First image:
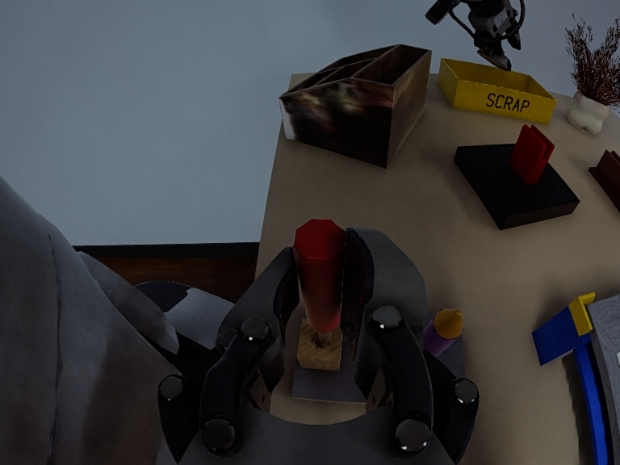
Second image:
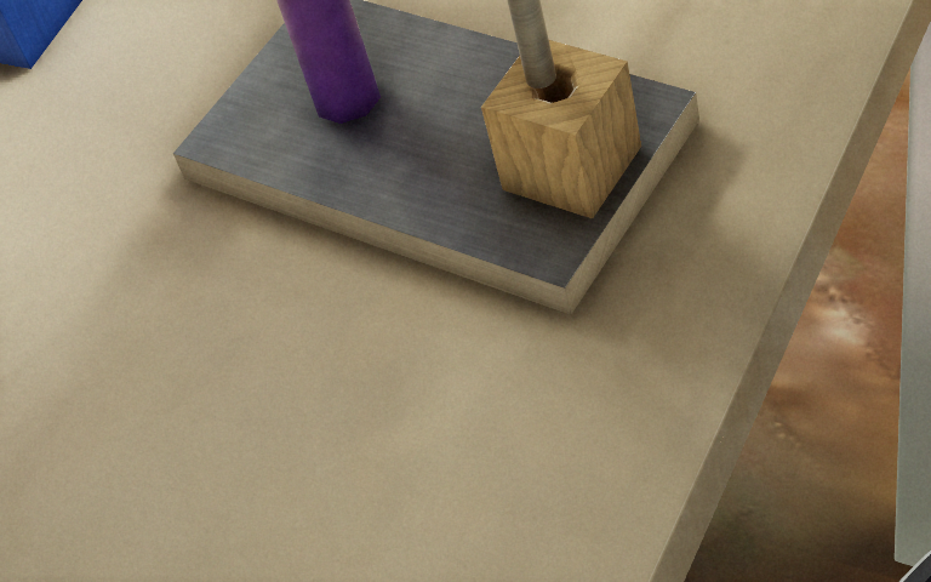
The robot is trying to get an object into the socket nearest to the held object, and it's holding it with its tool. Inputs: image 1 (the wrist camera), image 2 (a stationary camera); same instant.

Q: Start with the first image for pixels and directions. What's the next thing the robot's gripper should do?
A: Shift the object 3.5 mm left. Then guide it straight in.
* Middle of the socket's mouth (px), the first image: [320, 339]
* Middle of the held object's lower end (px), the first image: [325, 338]
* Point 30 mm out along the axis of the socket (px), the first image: [317, 324]
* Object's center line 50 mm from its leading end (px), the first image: [323, 312]
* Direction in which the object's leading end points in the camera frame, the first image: [0.06, 0.60, 0.80]
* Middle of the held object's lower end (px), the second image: [541, 79]
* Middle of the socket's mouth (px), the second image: [554, 83]
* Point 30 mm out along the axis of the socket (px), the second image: [536, 1]
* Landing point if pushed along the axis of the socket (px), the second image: [542, 82]
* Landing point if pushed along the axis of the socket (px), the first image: [325, 338]
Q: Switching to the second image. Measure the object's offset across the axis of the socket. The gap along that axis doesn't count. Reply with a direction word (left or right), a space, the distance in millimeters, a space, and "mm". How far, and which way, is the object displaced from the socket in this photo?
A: left 3.1 mm
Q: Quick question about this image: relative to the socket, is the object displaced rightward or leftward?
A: It's displaced leftward.
